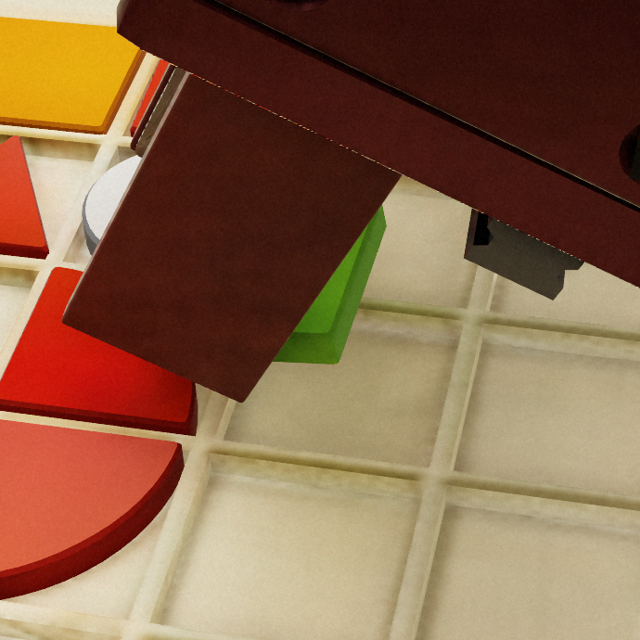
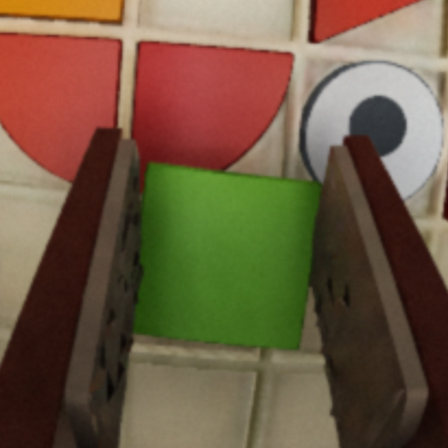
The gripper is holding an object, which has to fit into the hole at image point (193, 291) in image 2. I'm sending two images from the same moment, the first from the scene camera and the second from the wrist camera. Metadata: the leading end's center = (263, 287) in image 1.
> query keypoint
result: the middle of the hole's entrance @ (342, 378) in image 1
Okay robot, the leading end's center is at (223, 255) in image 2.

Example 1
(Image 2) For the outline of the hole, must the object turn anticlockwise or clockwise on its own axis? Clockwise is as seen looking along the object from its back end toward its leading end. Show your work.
Across its leading end, its midline runs from (138, 245) to (306, 263)
Matched to the hole, that would run from (138, 248) to (306, 260)
So it's rolled about 2° clockwise
Answer: anticlockwise
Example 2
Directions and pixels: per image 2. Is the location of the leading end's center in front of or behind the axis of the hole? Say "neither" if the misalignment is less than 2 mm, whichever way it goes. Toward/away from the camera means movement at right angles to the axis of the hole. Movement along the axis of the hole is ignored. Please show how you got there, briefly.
Image 2: leading end at (223, 255), hole at (193, 291)
Image 1: leading end at (263, 287), hole at (342, 378)
Let g be the gap along the axis, d the offset away from image 2's camera, and s the offset to the right in image 2
s ≈ 5.0 mm
In image 2 it looks -5.7 mm out along the axis: 0.38 g + 0.92 d - 0.06 s = -5.7
In image 1 it looks 11.7 mm out along the axis: 0.7 g - 0.09 d + 0.71 s = 11.7
Solving: g = 10.3 mm, d = -10.1 mm
Answer: in front
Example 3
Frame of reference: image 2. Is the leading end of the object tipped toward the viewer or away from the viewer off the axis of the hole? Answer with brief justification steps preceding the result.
If it were straight, the object would be seen about 18° from end-on
It's seen about 10° from end-on
Its back end leans 18 - 10 = 8° toward the viewer, so its leading end points away from the viewer
Answer: away
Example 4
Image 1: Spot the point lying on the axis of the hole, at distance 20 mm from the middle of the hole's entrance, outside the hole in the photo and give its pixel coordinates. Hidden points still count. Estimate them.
(338, 259)
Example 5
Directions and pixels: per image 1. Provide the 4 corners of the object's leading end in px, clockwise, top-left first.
(197, 219), (387, 222), (338, 364), (134, 355)
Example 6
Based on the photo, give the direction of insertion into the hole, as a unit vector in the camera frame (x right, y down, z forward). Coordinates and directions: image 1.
[0.05, 0.71, 0.71]
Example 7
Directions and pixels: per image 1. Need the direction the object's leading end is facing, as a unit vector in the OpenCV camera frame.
[0.20, 0.72, 0.67]
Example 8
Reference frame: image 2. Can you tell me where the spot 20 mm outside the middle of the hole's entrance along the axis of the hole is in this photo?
(191, 343)
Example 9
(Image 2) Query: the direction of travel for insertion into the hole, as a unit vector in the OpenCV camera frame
[0.01, -0.04, 1.00]
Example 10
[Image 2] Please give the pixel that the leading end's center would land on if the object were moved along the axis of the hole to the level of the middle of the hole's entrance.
(221, 236)
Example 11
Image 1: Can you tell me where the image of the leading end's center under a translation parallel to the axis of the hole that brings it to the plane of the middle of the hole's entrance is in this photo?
(268, 347)
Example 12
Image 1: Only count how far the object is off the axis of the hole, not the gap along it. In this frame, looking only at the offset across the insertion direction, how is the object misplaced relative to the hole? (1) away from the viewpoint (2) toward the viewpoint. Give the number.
1
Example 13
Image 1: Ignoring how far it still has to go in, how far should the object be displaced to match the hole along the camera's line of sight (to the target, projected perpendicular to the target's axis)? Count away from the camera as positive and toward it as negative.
-6.4 mm
